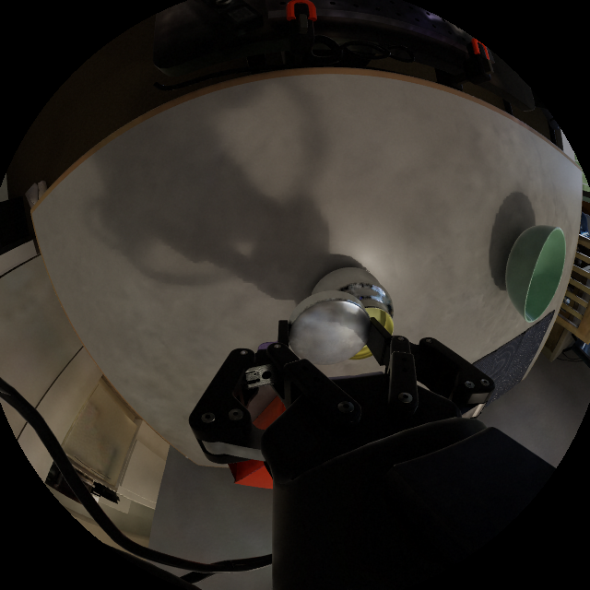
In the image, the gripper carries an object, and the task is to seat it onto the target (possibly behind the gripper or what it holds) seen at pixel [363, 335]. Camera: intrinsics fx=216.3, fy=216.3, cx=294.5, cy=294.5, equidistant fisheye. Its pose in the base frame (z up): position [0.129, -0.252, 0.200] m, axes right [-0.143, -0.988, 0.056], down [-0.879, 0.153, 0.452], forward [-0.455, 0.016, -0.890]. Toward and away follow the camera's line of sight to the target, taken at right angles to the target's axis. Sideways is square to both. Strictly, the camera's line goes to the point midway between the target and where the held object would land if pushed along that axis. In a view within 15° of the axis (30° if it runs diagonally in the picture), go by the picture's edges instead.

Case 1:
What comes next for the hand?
Move the object 23.7 mm right and 26.2 mm farther from the camera. Then push it straight on.
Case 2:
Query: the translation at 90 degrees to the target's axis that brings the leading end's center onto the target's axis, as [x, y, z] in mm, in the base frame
[-17.8, -30.5, 0.0]
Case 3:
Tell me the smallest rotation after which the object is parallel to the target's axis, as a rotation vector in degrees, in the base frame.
[1, 2, 0]
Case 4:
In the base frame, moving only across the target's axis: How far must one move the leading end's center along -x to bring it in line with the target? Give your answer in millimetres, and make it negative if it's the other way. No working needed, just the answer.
17.8
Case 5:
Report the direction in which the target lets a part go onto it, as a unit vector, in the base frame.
[0.00, 0.00, -1.00]
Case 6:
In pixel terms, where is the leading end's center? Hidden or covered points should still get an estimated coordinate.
(328, 326)
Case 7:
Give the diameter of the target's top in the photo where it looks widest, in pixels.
67 px
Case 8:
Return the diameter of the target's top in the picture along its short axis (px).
48 px
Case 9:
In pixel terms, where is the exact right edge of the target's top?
(393, 321)
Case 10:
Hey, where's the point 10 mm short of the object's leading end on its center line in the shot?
(330, 334)
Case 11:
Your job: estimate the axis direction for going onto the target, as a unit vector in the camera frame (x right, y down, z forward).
[-0.06, -0.45, 0.89]
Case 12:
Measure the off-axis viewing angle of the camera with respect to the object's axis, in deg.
39°
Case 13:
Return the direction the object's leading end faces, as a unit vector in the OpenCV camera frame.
[-0.05, -0.48, 0.88]
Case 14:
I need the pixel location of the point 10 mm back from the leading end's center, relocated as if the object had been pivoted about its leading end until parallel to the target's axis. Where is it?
(330, 333)
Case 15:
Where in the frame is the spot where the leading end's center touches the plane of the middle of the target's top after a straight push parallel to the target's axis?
(328, 325)
